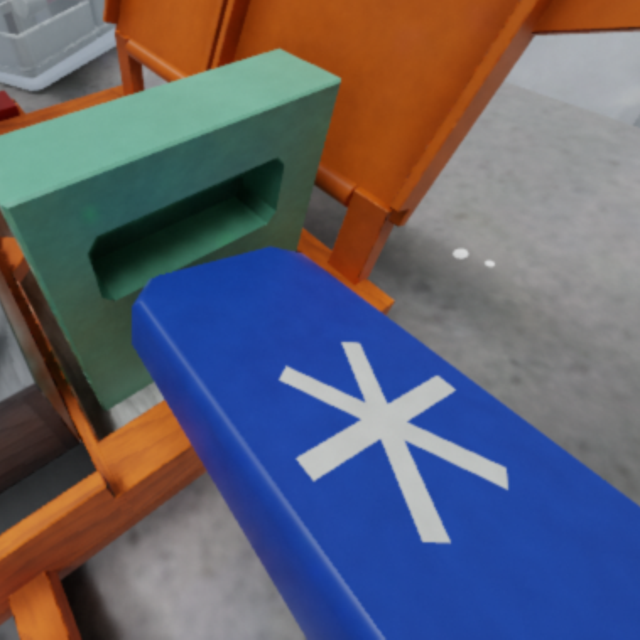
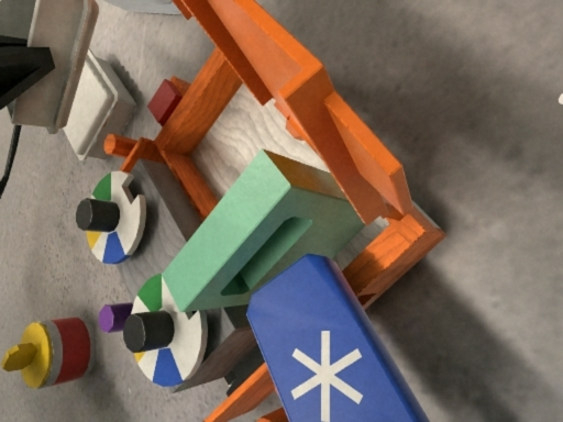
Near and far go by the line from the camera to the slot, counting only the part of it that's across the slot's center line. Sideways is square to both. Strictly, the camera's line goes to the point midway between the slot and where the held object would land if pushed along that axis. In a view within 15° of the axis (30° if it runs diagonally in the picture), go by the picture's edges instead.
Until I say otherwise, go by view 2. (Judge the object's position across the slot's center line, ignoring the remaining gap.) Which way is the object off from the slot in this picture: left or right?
right

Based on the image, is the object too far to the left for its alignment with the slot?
No

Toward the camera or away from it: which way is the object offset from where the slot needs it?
Away

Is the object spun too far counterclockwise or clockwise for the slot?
Clockwise

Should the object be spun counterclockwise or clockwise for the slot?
Counterclockwise

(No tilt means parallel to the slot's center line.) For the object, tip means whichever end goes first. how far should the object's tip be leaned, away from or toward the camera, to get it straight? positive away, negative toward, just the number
-6.0°

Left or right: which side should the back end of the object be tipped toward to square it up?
Right
